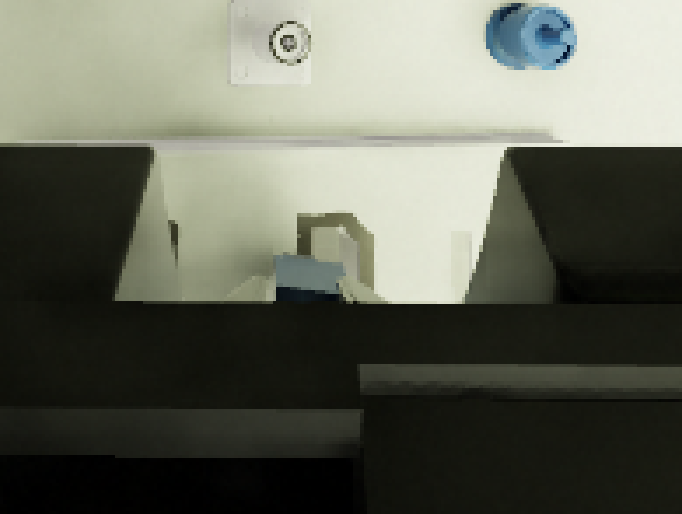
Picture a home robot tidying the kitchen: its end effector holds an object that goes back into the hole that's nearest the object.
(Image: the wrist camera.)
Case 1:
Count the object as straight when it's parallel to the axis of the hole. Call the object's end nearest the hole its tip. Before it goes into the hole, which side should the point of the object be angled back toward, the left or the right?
It should be angled back toward the left.
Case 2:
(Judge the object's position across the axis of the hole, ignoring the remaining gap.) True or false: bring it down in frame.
False
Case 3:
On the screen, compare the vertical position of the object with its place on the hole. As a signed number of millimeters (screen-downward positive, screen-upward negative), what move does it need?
-2.6 mm
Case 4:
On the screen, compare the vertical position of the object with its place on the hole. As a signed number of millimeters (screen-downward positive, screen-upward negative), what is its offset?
+2.6 mm
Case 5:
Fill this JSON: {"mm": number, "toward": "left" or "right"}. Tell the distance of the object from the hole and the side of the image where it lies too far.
{"mm": 8.9, "toward": "left"}
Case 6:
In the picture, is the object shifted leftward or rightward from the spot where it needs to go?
It's shifted leftward.
